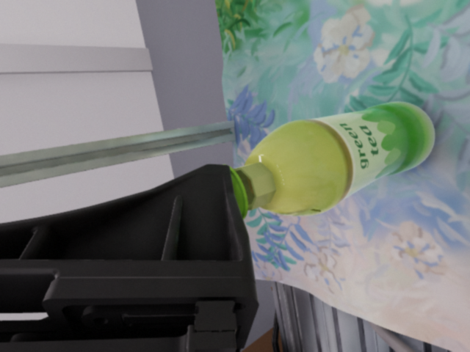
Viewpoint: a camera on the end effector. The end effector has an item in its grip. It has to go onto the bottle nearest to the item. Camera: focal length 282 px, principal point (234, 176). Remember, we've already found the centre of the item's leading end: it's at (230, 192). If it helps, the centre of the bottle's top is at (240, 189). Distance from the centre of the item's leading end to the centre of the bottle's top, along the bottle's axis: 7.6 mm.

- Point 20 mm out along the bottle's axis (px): (211, 199)
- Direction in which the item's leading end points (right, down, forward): [0.83, -0.26, 0.50]
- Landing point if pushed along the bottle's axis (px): (240, 189)
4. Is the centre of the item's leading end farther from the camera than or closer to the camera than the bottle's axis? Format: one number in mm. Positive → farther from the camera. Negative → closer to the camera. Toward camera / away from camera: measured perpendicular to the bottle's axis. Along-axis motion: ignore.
-0.1
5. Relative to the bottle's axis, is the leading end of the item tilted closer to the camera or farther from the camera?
Closer
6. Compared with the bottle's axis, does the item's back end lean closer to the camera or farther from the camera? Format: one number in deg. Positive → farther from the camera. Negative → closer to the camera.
+5.5
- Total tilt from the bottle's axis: 5.5°
